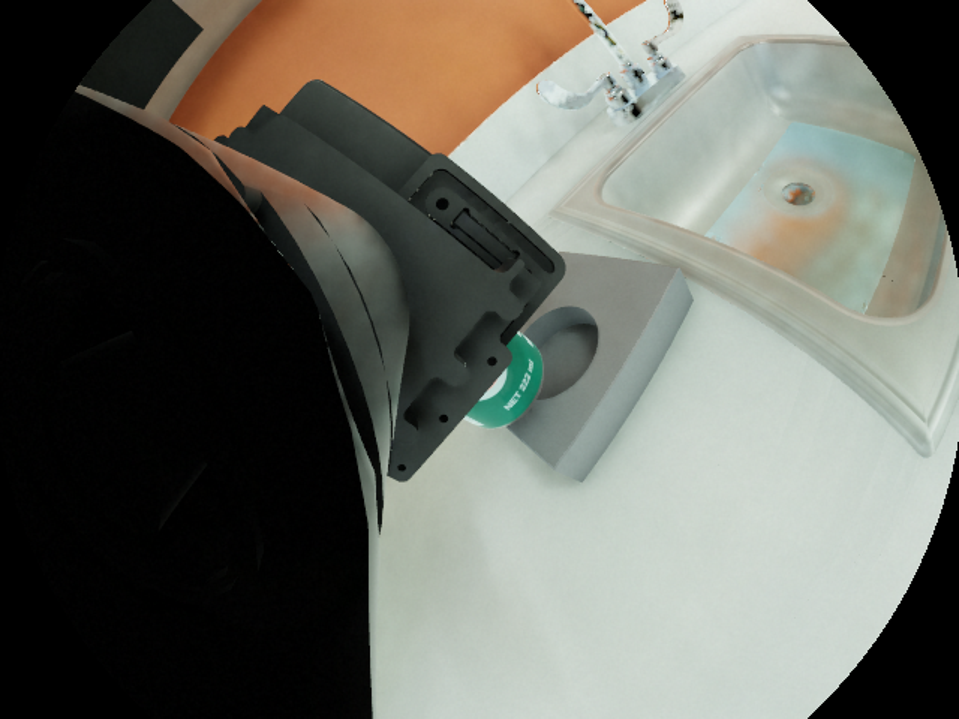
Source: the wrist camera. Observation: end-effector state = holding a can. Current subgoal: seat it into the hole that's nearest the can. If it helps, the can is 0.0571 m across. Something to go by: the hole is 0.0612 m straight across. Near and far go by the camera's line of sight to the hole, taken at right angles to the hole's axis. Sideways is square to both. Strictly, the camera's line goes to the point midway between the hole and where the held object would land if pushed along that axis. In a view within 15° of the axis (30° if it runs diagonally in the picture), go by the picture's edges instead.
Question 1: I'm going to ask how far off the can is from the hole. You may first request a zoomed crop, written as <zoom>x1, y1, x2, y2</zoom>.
<zoom>400, 300, 650, 550</zoom>
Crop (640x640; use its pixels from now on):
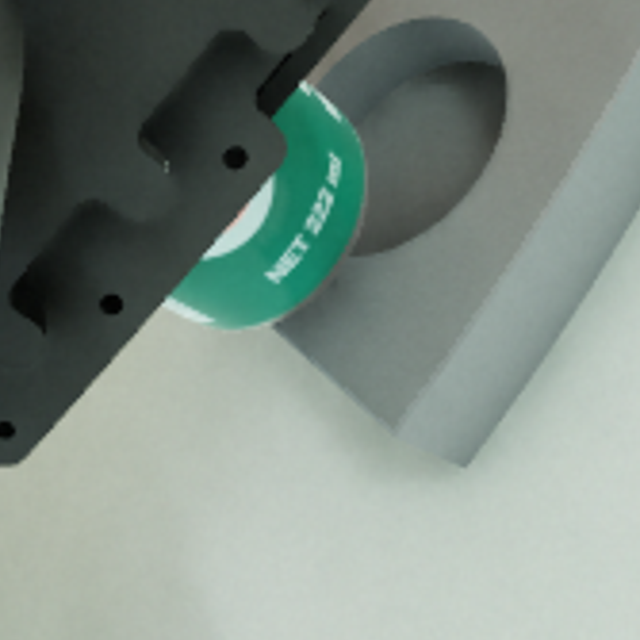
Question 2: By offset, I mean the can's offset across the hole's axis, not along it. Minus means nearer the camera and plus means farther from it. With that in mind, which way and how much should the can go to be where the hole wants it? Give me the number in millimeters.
-7 mm
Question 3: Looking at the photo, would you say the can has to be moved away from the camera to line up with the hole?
No
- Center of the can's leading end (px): [281, 225]
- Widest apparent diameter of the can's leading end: 215 px
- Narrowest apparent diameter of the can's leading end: 141 px
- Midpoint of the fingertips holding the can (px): [75, 78]
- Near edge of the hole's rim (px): [473, 186]
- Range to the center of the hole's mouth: 19.2 cm
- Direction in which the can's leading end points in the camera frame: [0.69, 0.47, 0.56]
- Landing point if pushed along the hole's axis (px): [284, 227]
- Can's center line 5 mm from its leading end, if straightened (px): [267, 215]
